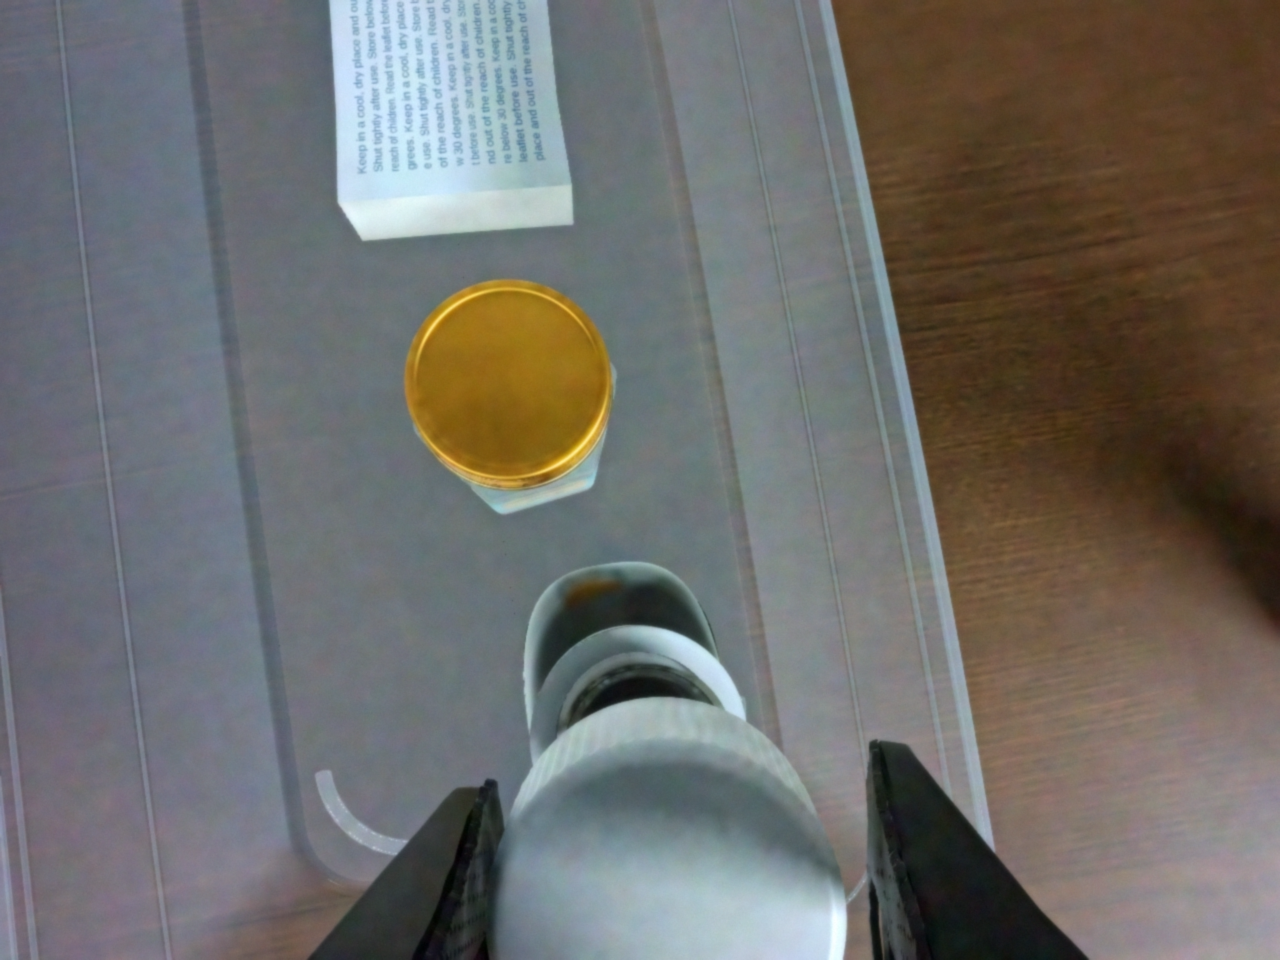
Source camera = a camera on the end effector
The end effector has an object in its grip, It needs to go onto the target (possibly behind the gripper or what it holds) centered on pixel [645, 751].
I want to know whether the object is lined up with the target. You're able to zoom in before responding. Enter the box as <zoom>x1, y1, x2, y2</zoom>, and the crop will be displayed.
<zoom>390, 530, 820, 960</zoom>
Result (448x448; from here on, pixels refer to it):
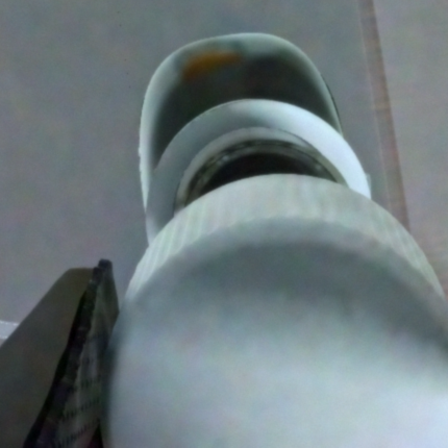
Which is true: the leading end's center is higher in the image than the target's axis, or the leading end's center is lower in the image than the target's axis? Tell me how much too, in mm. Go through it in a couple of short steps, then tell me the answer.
Leading end at (284, 335), target at (266, 230)
Gap along the axis ≈ 25.6 mm
Pushed straight on, it lands at (266, 282)
Its miss has a component of 52.0 px toward the bottom of the picture
Scale that way ≈ 8.8 px/mm
Offset = 52.0 / 8.8 = 5.9 mm
=> 5.9 mm lower
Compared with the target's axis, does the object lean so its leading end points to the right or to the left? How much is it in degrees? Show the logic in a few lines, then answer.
Leading end at (284, 335)
10 mm back along its center line: (286, 379)
If it were straight, that would be at (293, 364)
The difference has a component of 7.6 px to the left
At about 12.03 px/mm, that's 7.6 / 12.03 = 0.6 mm
Its tail end leans asin(0.6 / 10) = 3° that way, so its leading end points to the right
=> 3 degrees right
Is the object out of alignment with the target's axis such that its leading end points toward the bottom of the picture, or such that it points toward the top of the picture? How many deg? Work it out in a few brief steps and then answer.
Leading end at (284, 335)
10 mm back along its center line: (286, 379)
If it were straight, that would be at (293, 364)
The difference has a component of 15.3 px toward the bottom of the picture
At about 12.59 px/mm, that's 15.3 / 12.59 = 1.2 mm
Its tail end leans asin(1.2 / 10) = 7° that way, so its leading end points toward the top of the picture
=> 7 degrees up
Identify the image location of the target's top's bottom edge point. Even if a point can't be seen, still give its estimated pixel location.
(266, 329)
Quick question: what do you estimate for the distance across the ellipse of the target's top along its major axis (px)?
195
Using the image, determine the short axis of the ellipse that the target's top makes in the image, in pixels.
186
